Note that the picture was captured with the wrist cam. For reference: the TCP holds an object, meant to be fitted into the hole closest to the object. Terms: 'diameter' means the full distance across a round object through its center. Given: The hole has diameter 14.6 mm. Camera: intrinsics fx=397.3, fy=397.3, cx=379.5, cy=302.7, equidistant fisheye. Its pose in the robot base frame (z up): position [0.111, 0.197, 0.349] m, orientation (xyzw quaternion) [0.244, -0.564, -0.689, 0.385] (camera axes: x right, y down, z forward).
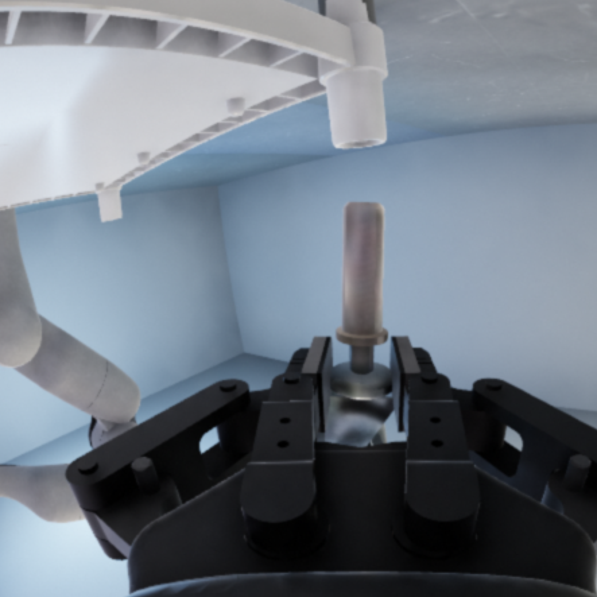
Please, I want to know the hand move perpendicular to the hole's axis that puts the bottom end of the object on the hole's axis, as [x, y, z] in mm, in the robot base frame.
[-6.9, 4.5, 0.0]
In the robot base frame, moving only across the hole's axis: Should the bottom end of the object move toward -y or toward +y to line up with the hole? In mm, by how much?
+y, 4.5 mm
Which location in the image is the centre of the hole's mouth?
(360, 143)
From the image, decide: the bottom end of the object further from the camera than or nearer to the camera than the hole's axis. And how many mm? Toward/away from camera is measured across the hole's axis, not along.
Hard to tell from this view: probably between 13.0 mm nearer and 2.0 mm further. I'd look again from closer, or from another side.
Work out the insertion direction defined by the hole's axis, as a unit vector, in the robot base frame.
[0.00, 0.00, -1.00]
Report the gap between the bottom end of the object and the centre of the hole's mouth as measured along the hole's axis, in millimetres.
22.2 mm
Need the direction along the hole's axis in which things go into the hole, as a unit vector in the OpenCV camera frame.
[-0.10, -0.96, -0.25]
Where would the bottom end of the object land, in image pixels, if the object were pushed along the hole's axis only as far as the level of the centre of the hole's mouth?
(357, 140)
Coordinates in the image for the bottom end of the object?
(364, 202)
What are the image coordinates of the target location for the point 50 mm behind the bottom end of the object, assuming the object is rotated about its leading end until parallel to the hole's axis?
(378, 337)
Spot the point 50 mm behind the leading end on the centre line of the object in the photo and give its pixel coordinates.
(359, 339)
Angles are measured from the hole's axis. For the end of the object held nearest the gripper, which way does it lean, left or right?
left
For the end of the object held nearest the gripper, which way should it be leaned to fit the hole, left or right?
right
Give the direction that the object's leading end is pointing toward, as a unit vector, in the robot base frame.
[-0.10, -0.10, -0.99]
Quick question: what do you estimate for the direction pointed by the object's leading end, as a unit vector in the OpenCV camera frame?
[0.04, -0.97, -0.23]
